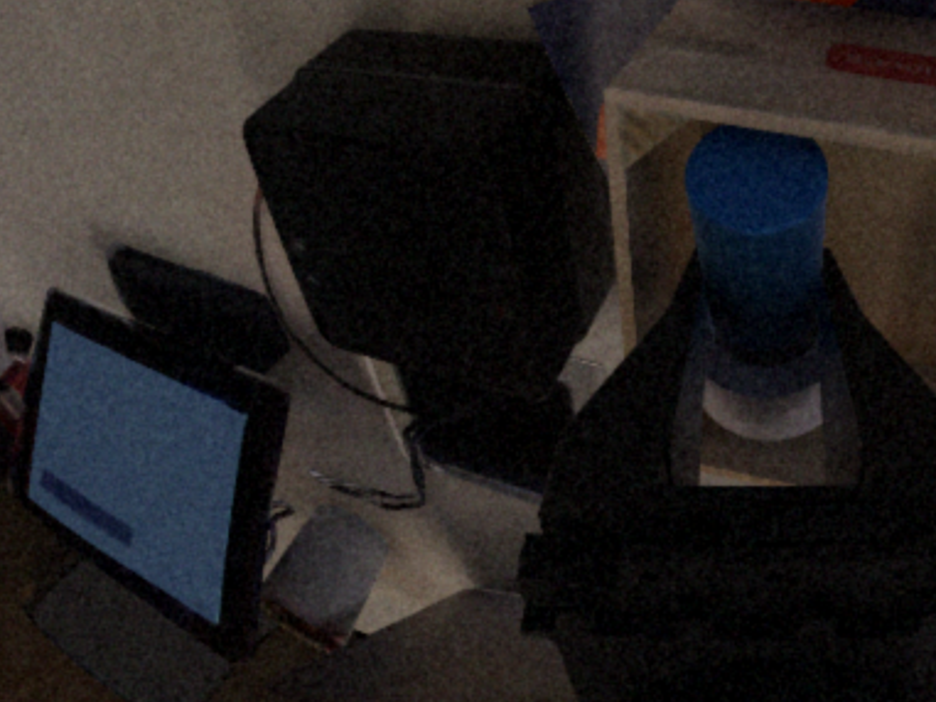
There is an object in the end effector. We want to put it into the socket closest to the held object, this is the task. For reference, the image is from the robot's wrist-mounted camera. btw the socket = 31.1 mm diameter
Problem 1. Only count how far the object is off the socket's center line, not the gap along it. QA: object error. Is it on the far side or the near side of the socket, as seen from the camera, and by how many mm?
Far side, 1.6 mm
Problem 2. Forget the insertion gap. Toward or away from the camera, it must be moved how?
Toward the camera
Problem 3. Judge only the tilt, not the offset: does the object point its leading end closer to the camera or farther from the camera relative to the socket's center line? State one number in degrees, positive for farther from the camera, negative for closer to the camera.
2
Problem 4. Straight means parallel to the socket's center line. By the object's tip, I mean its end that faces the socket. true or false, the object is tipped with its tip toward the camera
false
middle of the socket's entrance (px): (766, 313)
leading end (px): (763, 301)
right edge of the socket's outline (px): (823, 309)
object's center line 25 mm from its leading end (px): (760, 255)
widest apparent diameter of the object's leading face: 111 px
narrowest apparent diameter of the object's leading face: 99 px
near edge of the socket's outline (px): (770, 366)
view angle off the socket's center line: 27°
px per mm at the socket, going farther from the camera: 3.3
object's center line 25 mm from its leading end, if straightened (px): (759, 253)
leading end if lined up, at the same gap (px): (765, 306)
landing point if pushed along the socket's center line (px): (764, 308)
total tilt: 2°
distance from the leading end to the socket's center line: 1.6 mm
